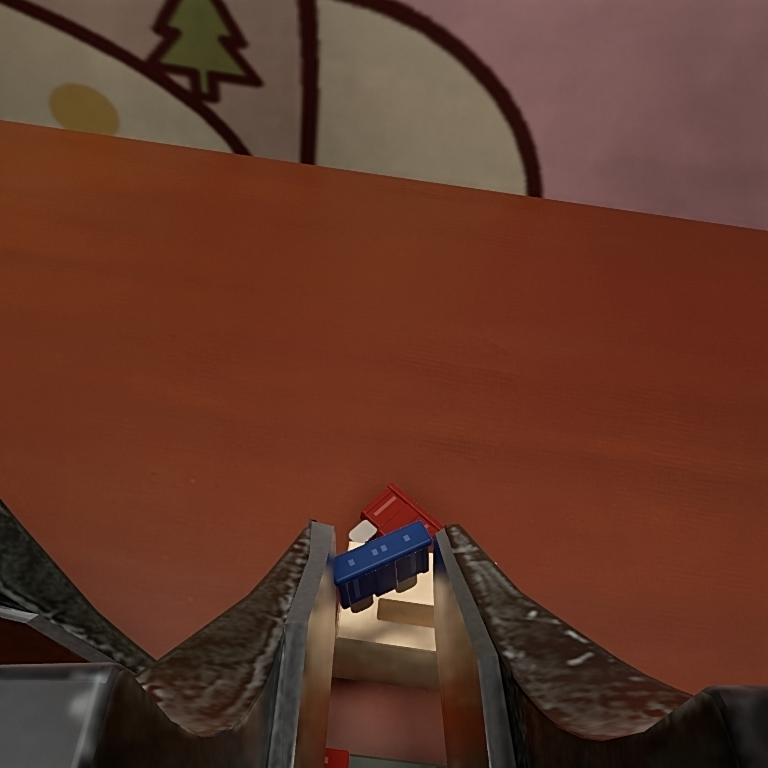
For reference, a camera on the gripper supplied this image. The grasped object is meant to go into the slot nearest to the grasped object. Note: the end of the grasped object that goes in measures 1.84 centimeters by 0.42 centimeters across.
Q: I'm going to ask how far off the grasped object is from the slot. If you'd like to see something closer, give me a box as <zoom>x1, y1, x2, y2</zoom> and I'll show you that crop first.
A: <zoom>250, 418, 600, 768</zoom>
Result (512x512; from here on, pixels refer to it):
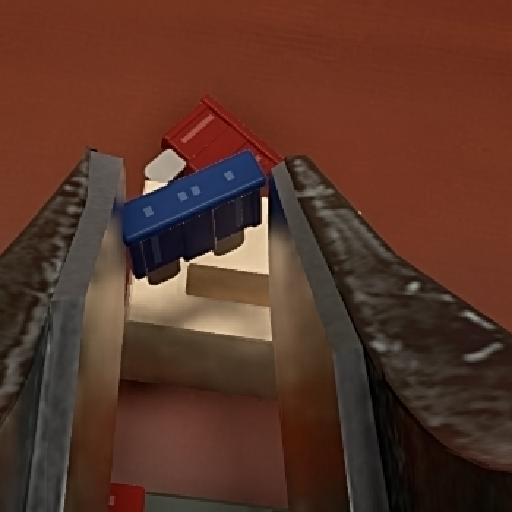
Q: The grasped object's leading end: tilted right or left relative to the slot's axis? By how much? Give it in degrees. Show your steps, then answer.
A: Leading end at (197, 264)
10 mm back along its center line: (193, 230)
If it were straight, that would be at (206, 230)
The difference has a component of 12.9 px left
At about 7.72 px/mm, that's 12.9 / 7.72 = 1.7 mm
Its upper end leans asin(1.7 / 10) = 10° that way, so its leading end points right
=> Right, 10°
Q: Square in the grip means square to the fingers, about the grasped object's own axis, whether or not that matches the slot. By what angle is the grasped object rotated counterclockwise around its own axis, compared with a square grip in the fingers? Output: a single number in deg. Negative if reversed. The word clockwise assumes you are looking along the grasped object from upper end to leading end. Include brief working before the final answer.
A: Across its leading end, its midline runs from (149, 286) to (243, 243)
Square in the fingers, that would run from (145, 266) to (249, 263)
So it's rolled about 25° counterclockwise
=> 25
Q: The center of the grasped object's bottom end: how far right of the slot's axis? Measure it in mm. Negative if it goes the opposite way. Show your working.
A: Leading end at (197, 264), slot at (250, 288)
Gap along the axis ≈ 15.8 mm
Pushed straight in, it lands at (183, 312)
Its miss has a component of 56.0 px left
Scale that way ≈ 6.81 px/mm
Offset = 56.0 / 6.81 = 8.2 mm
=> -8.2
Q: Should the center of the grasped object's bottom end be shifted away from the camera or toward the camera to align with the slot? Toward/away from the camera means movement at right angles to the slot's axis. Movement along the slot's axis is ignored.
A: Away
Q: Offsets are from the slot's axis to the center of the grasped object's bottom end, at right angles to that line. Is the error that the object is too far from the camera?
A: No
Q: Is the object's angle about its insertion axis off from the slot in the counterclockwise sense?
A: Yes.
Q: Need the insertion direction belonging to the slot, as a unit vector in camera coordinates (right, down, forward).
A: [-0.12, 0.64, 0.75]
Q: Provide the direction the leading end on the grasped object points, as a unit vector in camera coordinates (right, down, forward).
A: [0.05, 0.65, 0.76]
